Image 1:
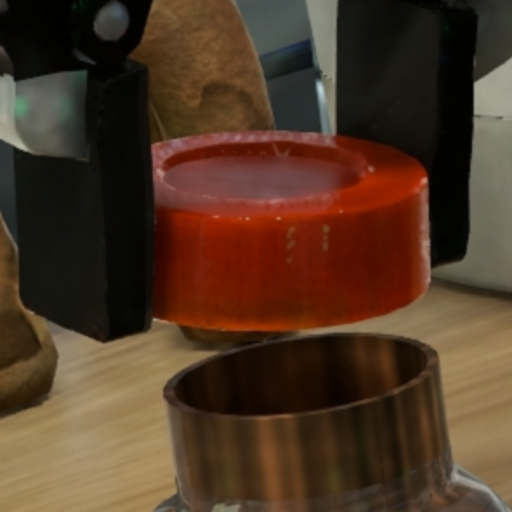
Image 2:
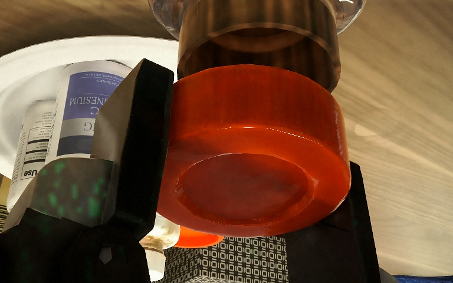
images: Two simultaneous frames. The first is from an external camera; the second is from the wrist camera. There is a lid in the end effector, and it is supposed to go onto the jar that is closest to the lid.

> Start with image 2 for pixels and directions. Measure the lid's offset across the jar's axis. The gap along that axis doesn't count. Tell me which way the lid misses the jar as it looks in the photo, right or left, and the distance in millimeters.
Left, 3 millimeters
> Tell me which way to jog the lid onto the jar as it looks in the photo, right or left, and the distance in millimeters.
Right, 3 millimeters
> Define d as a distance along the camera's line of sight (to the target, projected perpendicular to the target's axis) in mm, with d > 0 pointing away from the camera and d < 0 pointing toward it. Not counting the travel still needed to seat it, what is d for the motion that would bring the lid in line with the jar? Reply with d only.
-4
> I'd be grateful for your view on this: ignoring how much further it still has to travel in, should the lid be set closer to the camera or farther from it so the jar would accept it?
closer
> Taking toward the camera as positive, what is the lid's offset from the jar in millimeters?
-4 mm
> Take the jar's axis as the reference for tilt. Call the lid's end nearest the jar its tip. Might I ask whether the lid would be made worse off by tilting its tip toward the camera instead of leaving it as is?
No
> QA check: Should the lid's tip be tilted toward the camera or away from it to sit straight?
The tip should be tilted 7.3° toward the camera.
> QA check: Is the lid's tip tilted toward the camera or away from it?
The tip is tilted 7.3° away from the camera.
